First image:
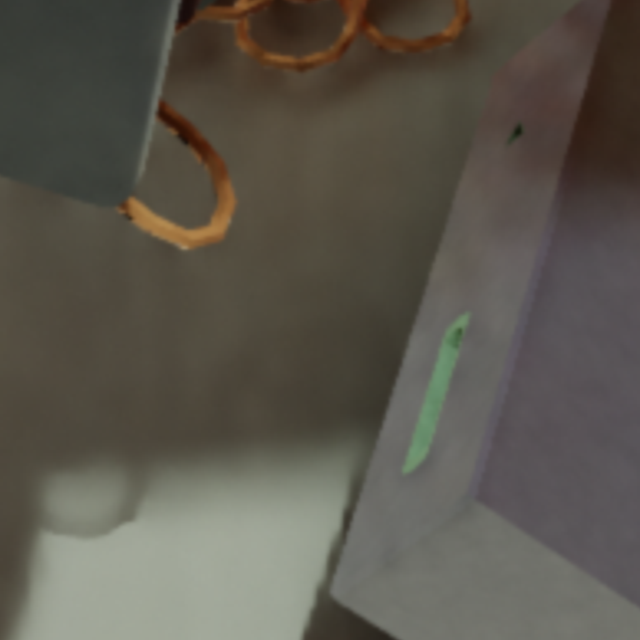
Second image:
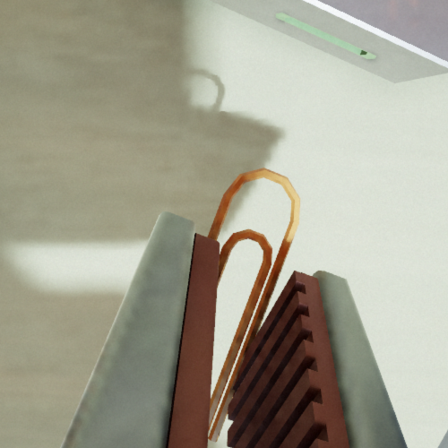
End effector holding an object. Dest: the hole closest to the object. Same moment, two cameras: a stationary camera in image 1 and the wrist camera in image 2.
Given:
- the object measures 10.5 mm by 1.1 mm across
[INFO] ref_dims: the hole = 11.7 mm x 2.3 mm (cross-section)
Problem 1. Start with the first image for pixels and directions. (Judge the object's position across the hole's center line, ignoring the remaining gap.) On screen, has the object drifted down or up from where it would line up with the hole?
Up

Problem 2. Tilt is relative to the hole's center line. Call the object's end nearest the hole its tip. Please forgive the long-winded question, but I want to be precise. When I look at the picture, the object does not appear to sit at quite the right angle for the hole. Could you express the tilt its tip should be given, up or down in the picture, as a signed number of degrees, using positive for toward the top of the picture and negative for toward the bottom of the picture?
+4°
